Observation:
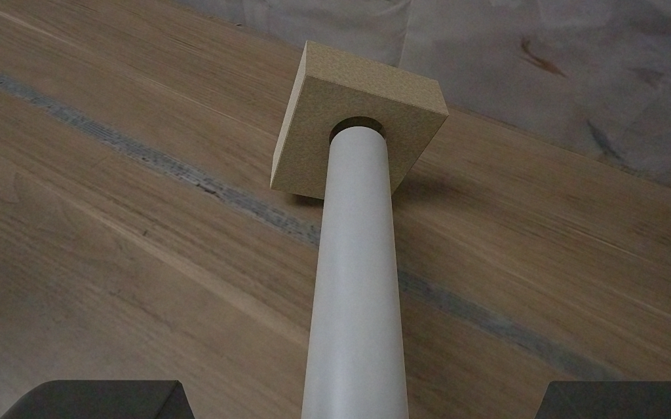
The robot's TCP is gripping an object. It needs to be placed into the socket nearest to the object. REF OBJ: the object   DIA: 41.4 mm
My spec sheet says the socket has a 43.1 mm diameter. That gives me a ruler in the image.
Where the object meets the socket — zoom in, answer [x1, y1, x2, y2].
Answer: [180, 60, 470, 350]
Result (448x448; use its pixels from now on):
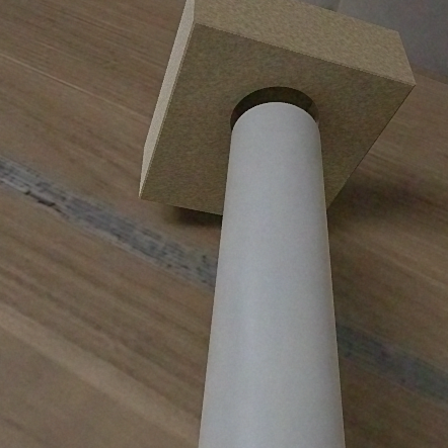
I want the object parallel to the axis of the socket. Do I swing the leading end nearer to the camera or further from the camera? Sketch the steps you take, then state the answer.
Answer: If it were straight, the object would be seen about 43° from end-on
It's seen about 36° from end-on
Its back end leans 43 - 36 = 7° nearer to the camera, so its leading end points further from the camera
=> Nearer
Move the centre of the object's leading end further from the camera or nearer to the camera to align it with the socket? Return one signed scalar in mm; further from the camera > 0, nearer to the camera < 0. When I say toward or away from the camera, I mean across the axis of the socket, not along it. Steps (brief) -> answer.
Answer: Leading end at (275, 138), socket at (274, 122)
Gap along the axis ≈ 11.3 mm
Pushed straight in, it lands at (274, 122)
Its miss has a component of 0.5 px nearer to the camera
Scale that way ≈ 1.57 px/mm
Offset = 0.5 / 1.57 = 0.3 mm
=> 0.3
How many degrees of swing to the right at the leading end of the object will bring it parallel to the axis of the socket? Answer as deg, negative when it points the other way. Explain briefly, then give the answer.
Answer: Leading end at (275, 138)
50 mm back along its center line: (274, 210)
If it were straight, that would be at (283, 220)
The difference has a component of 7.5 px to the left
At about 2.43 px/mm, that's 7.5 / 2.43 = 3.1 mm
Its back end leans asin(3.1 / 50) = 4° that way, so its leading end points to the right
=> -4
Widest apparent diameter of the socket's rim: 90 px
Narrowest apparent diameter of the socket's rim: 68 px
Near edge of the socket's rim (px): (271, 86)
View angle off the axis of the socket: 42 degrees
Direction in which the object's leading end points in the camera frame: [0.05, -0.71, 0.71]
